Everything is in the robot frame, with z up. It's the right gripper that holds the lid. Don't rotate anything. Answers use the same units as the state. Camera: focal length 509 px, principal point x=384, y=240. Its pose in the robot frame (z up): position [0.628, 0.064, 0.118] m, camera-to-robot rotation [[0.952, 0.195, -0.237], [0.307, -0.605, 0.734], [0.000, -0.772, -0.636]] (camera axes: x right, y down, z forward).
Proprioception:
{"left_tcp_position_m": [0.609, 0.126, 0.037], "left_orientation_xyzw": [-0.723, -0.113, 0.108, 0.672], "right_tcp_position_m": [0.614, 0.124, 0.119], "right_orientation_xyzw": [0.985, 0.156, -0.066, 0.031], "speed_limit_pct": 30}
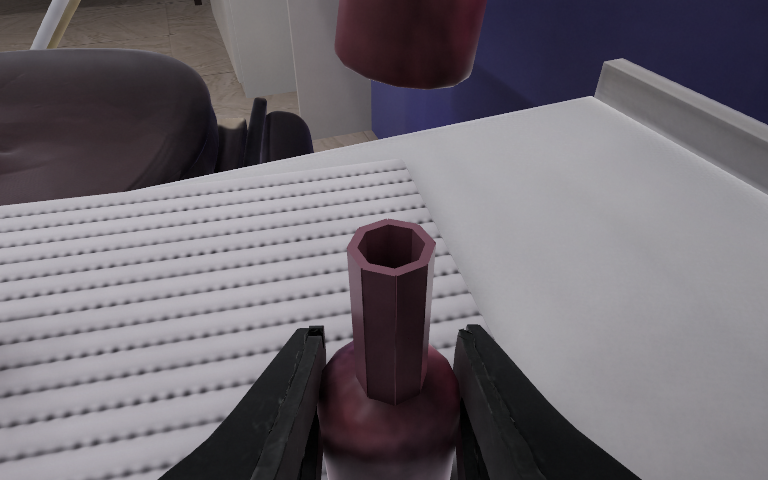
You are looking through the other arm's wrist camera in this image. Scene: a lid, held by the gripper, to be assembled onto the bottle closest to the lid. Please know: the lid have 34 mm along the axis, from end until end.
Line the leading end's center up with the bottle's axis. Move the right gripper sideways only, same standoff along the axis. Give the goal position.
[0.614, 0.119, 0.119]
